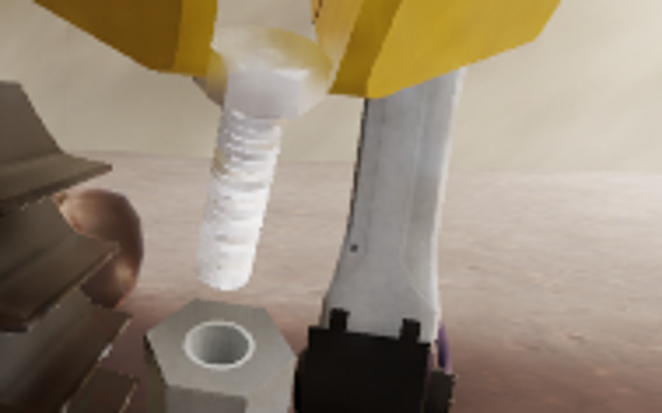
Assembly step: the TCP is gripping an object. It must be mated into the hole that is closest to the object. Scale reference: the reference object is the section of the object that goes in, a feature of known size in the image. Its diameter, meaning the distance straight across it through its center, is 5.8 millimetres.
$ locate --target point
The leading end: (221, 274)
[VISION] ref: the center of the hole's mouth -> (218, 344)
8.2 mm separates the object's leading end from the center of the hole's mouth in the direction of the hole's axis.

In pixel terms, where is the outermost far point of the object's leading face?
(221, 258)
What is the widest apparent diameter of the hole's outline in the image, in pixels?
61 px
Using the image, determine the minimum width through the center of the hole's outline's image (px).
41 px
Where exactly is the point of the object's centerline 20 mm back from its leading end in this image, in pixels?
(257, 92)
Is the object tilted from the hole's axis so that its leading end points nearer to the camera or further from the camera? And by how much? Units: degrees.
Nearer, 1°
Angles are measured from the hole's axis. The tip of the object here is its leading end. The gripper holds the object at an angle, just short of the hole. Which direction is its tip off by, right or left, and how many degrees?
Left, 7 degrees
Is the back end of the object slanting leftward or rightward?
It slants rightward.
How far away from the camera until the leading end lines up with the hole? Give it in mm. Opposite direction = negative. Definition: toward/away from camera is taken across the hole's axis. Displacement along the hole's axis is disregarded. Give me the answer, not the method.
-2
